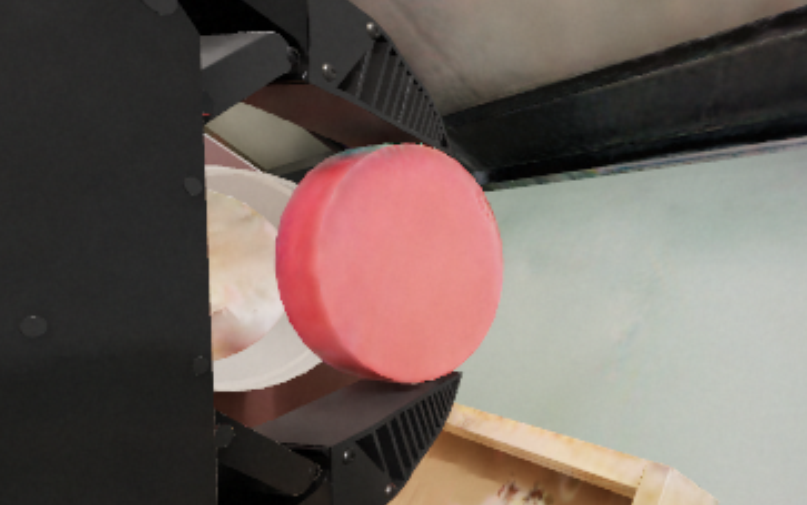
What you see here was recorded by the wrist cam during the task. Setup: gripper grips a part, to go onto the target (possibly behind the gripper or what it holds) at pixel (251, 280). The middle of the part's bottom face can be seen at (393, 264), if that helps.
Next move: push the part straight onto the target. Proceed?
No. Tilt the part's back end 14 deg to the near side, pivoting on its leading end. Move the part 6.5 mm toward the bottom of the picture and 31.6 mm to the near side. Then push it straight on.

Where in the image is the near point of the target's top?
(90, 277)

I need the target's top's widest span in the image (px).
270

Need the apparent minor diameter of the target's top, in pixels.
221

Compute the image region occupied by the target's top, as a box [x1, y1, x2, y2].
[93, 169, 363, 390]

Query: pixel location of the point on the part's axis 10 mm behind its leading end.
(416, 264)

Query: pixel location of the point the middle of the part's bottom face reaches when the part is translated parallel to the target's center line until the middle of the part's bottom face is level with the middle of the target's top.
(362, 264)

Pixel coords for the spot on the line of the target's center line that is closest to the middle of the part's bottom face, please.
(277, 282)
